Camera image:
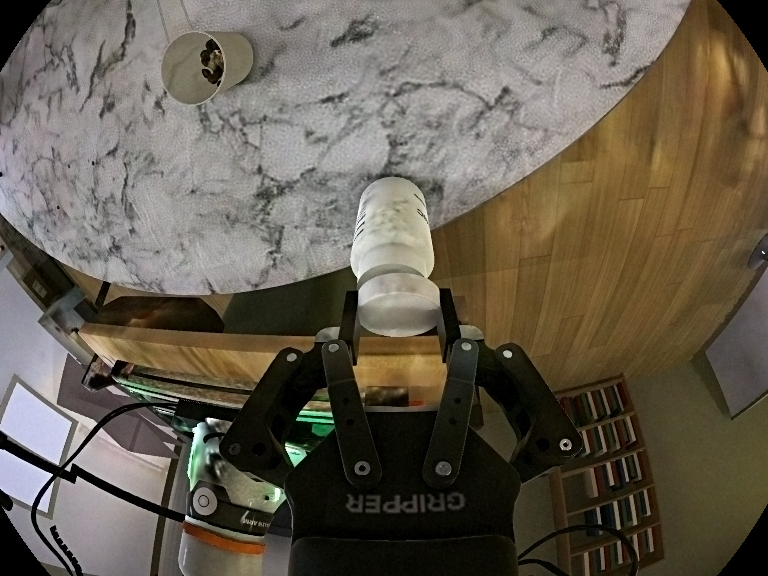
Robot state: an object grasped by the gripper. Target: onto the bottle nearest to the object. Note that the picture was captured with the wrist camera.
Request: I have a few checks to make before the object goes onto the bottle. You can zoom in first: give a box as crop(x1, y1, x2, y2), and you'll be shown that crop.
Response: crop(310, 230, 470, 390)
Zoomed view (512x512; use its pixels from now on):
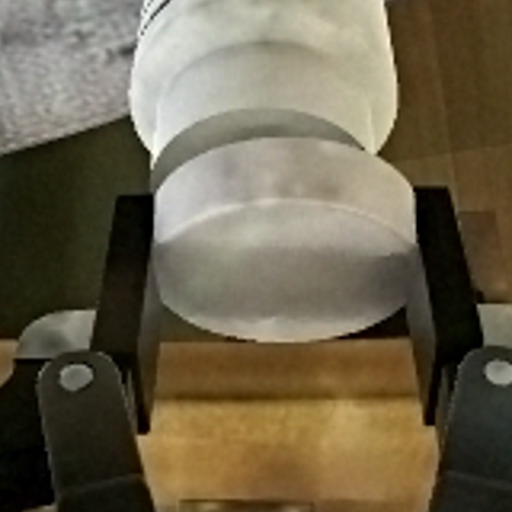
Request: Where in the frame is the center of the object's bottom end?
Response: (284, 219)
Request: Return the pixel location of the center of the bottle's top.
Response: (264, 193)
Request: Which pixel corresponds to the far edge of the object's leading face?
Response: (284, 286)
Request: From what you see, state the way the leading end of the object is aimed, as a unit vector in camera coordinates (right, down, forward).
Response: [0.02, -0.81, 0.59]
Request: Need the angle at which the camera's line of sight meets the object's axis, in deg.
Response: 56
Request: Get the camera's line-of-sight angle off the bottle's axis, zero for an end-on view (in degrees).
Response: 47
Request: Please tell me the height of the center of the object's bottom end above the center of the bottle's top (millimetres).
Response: 4
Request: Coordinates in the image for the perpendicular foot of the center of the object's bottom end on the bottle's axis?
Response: (264, 209)
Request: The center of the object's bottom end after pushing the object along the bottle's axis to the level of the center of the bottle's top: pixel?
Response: (284, 202)
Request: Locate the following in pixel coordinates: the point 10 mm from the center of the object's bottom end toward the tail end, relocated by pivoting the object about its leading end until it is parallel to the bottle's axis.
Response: (285, 263)
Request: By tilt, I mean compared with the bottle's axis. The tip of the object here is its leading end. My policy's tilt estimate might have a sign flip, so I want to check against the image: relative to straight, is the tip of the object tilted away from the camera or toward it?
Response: The tip is tilted toward the camera.
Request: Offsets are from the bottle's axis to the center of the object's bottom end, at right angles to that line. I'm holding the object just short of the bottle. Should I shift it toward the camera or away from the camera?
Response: I should shift it toward the camera.
